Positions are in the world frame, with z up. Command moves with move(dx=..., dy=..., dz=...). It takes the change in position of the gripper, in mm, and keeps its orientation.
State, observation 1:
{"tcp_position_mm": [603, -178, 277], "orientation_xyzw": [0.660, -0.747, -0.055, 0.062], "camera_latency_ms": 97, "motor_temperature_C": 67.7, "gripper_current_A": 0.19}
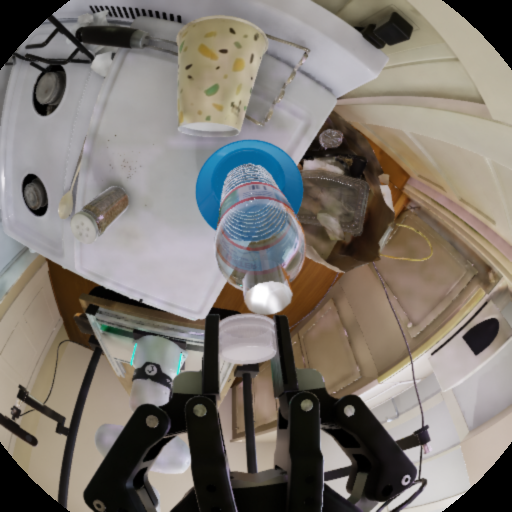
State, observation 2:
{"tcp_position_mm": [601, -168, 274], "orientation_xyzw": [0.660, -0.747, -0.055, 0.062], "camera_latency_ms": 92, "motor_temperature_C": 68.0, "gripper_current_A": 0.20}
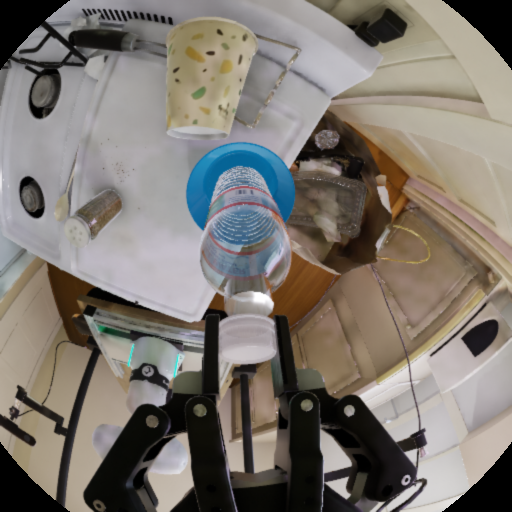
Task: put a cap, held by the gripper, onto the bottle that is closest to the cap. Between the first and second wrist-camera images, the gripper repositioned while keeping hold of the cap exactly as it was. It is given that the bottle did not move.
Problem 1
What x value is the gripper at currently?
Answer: 601
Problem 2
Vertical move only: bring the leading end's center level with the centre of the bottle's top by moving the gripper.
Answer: move(dx=0, dy=0, dz=-8)
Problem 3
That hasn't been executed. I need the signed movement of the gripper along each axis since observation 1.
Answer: [-2, 10, -3]
